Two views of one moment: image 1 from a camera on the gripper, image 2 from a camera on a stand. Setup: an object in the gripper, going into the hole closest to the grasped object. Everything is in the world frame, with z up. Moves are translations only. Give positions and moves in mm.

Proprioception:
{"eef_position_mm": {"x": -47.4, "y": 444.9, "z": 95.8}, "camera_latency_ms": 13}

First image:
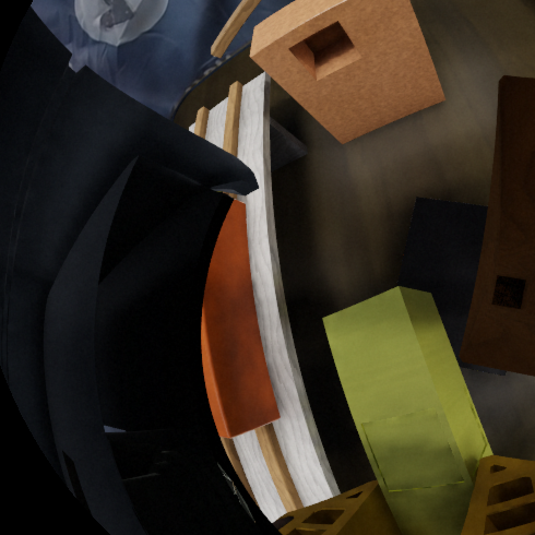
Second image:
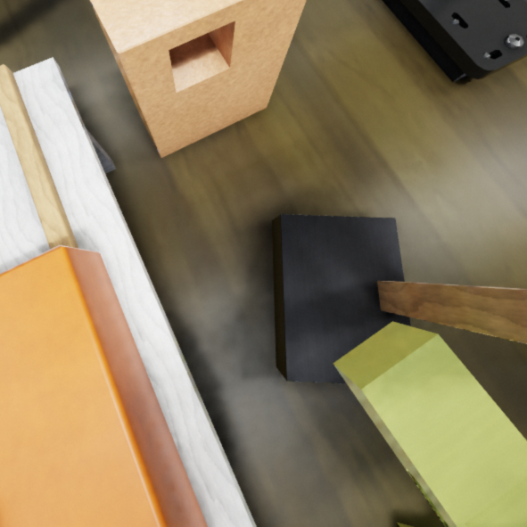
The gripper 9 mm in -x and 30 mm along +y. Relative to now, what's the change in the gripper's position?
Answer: {"x": -9.0, "y": 30.0, "z": 0.0}
